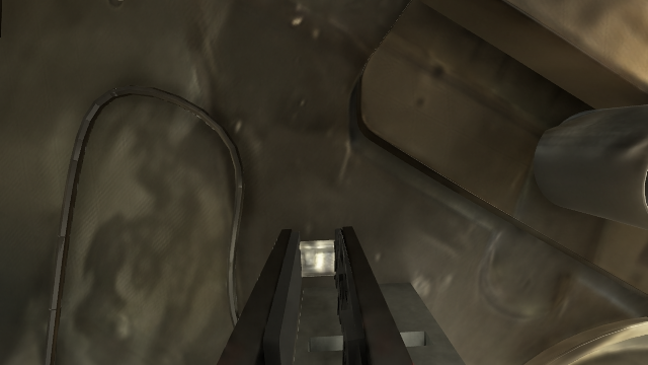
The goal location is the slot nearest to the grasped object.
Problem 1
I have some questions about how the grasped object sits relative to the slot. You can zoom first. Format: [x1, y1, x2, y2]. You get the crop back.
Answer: [230, 190, 400, 360]
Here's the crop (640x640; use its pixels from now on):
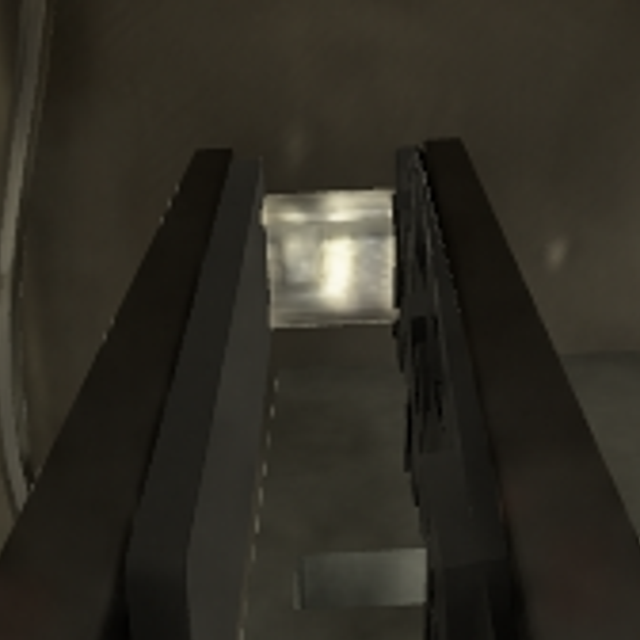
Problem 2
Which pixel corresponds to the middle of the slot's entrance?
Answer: [381, 577]
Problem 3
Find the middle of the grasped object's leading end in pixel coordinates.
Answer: [335, 315]
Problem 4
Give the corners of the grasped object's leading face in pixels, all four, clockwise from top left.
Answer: [260, 305], [410, 297], [414, 324], [256, 333]
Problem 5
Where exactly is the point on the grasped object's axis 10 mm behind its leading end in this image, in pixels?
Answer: [331, 227]
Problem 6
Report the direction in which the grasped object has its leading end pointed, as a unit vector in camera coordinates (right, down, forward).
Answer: [0.04, 0.97, 0.24]
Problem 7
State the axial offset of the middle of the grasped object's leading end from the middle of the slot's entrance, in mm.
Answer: 30.3 mm
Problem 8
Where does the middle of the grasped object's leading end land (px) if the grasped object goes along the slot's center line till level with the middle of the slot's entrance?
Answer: [351, 582]
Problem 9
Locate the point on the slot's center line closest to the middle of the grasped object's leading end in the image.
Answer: [367, 311]
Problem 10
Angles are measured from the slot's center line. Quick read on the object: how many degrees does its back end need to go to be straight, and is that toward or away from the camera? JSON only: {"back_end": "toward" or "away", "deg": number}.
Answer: {"back_end": "away", "deg": 6.7}
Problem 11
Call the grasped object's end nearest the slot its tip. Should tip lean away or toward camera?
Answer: toward
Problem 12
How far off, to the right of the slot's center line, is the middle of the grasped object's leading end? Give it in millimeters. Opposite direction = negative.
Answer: -3.3
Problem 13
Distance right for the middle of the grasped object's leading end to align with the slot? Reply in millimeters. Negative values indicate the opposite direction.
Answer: 3.3
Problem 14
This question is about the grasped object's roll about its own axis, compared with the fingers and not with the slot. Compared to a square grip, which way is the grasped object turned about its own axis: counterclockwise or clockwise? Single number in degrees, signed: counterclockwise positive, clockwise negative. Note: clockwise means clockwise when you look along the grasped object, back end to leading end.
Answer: 1.1
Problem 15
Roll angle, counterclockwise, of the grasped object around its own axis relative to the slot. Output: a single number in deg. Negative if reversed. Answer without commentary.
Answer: 1.2
